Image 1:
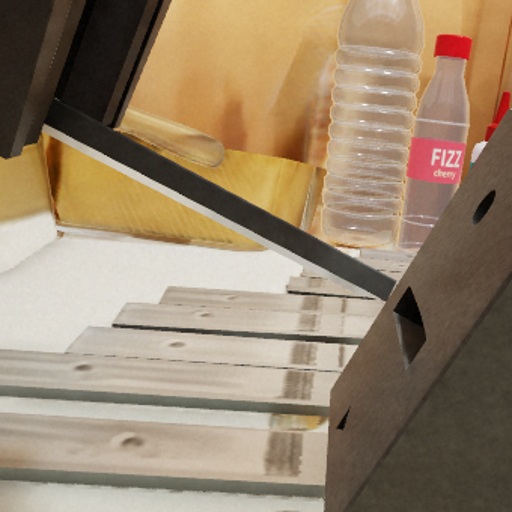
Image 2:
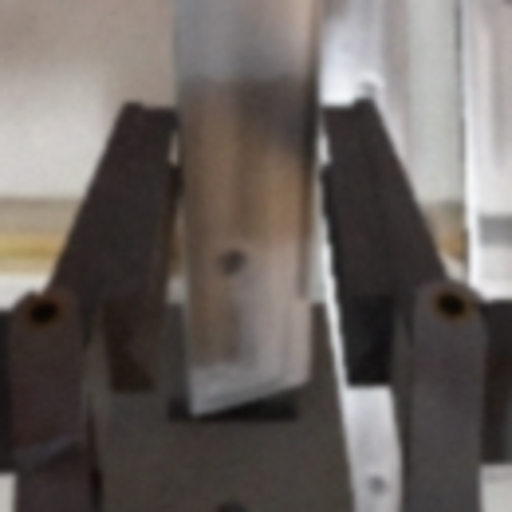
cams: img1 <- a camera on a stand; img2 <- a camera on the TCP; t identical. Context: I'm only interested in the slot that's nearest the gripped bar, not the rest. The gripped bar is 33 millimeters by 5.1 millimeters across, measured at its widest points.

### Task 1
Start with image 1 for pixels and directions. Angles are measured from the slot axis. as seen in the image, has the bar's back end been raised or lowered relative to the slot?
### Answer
it's been lowered.

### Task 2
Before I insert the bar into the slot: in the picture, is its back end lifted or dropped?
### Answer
Dropped

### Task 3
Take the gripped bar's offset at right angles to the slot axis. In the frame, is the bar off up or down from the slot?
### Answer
up

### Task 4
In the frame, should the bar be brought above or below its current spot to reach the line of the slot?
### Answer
Below

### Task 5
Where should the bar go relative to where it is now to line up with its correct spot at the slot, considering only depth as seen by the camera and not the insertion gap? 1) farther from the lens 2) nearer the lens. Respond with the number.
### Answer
2

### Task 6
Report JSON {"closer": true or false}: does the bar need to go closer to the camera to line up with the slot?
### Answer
{"closer": true}
